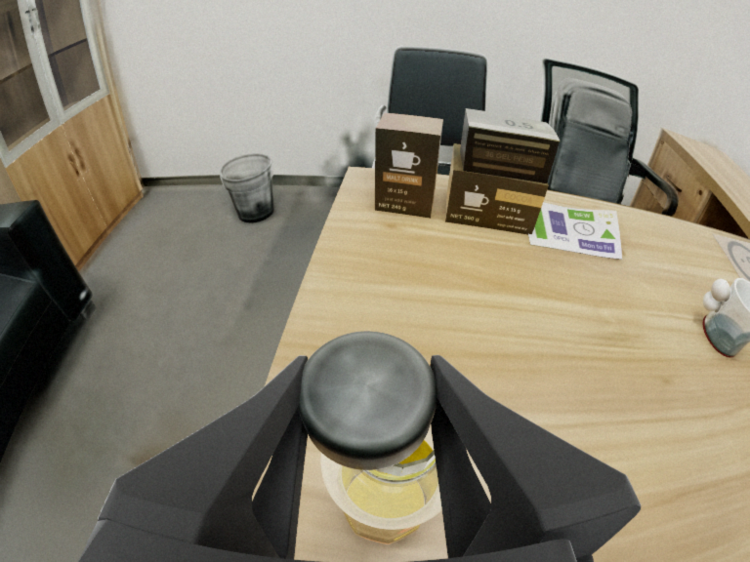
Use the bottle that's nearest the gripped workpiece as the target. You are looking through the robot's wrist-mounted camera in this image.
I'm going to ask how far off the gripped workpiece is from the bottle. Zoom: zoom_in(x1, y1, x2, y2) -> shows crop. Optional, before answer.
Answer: zoom_in(230, 290, 480, 540)
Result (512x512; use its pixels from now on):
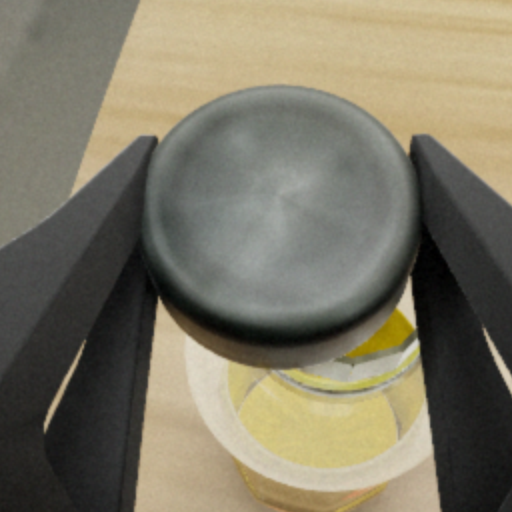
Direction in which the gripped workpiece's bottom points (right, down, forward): [0.00, 0.68, 0.73]
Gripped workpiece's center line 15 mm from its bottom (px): (278, 204)
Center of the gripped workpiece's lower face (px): (280, 244)
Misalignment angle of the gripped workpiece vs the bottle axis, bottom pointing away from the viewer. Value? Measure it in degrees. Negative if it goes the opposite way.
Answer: 1
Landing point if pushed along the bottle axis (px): (281, 285)
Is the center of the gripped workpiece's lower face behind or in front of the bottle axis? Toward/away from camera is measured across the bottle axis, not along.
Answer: In front
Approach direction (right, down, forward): [-0.01, 0.69, 0.73]
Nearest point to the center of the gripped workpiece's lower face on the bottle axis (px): (359, 229)
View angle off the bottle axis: 22°
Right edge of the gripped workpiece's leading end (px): (412, 253)
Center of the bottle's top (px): (351, 271)
